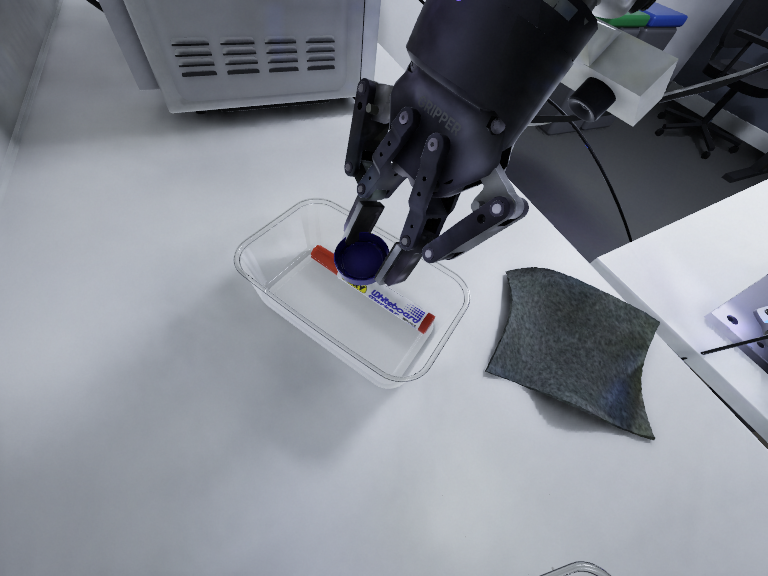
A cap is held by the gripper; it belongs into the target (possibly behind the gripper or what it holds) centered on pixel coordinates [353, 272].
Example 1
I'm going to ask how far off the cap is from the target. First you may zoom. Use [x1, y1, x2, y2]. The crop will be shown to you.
[190, 140, 610, 560]
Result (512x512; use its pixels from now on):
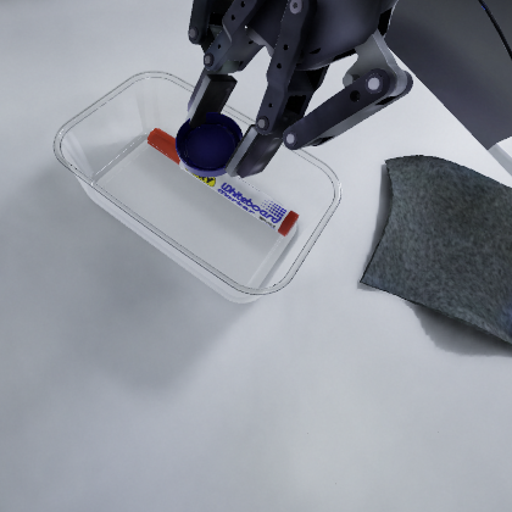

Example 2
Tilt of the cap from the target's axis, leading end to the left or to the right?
Right

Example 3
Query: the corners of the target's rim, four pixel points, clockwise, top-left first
[39, 143], [152, 63], [350, 178], [267, 306]

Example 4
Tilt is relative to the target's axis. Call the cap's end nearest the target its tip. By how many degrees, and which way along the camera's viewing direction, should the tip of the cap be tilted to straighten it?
10° toward the camera

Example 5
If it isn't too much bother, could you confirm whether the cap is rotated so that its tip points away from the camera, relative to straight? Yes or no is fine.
Yes

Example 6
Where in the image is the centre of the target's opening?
[199, 161]

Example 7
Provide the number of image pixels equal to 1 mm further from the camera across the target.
1.2

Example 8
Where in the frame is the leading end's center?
[210, 148]

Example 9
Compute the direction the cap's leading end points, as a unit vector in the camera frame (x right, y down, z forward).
[0.02, 0.42, 0.91]

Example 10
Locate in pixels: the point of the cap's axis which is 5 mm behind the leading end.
[209, 144]

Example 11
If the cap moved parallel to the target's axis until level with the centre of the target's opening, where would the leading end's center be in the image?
[209, 161]
